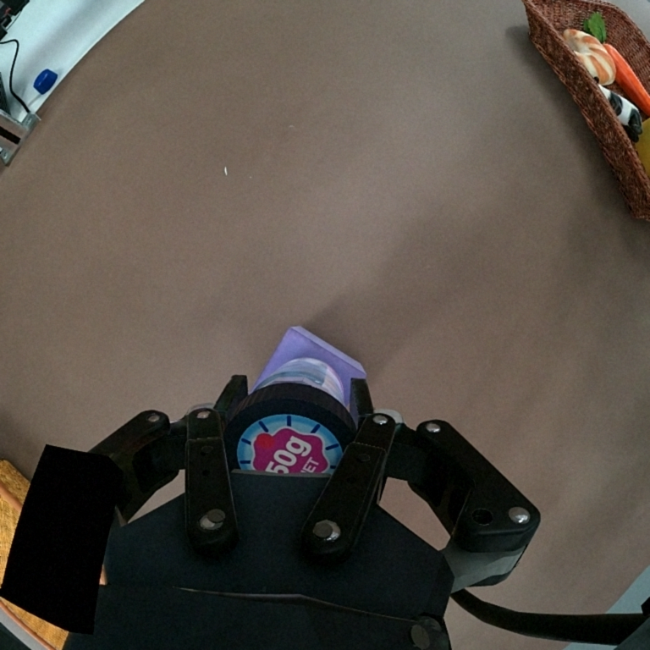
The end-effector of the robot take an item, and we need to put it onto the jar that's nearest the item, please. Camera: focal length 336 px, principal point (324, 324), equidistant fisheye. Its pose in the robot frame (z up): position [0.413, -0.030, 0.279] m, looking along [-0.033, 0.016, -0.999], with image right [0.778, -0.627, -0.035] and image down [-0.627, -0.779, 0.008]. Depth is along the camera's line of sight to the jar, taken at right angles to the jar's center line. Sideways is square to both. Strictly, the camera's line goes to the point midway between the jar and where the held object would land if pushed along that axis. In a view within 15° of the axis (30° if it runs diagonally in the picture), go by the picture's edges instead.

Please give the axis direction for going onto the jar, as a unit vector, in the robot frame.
[0.00, 0.00, -1.00]
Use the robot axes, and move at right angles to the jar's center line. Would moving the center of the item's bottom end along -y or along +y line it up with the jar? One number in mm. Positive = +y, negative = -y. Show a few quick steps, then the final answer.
Move right ≈ -2.3 mm, along [0.49, -0.87, 0.00]
Move to the far side ≈ 0.2 mm, along [-0.87, -0.49, 0.00]
y: -2.3 × -0.87 + 0.2 × -0.49 = 1.9 mm
So: +1.9
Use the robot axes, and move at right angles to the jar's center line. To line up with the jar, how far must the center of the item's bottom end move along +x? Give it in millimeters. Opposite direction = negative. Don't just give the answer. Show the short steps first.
Move right ≈ -2.3 mm, along [0.49, -0.87, 0.00]
Move to the far side ≈ 0.2 mm, along [-0.87, -0.49, 0.00]
x: -2.3 × 0.49 + 0.2 × -0.87 = -1.3 mm
So: -1.3
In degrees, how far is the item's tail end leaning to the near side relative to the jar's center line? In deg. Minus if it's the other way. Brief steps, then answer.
If it were straight, the item would be seen about 22° from end-on
It's seen about 34° from end-on
Its tail end leans 34 - 22 = 12° to the far side, so its leading end points to the near side
So: -12
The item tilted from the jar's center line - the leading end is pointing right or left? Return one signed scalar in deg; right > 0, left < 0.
-6
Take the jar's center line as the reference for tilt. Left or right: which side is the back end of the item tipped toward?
Right
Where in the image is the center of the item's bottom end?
(292, 440)
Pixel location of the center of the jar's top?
(290, 430)
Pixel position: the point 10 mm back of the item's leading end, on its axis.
(290, 455)
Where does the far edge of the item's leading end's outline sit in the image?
(273, 484)
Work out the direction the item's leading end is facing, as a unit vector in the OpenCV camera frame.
[0.01, -0.23, 0.97]
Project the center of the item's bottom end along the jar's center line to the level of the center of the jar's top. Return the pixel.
(296, 432)
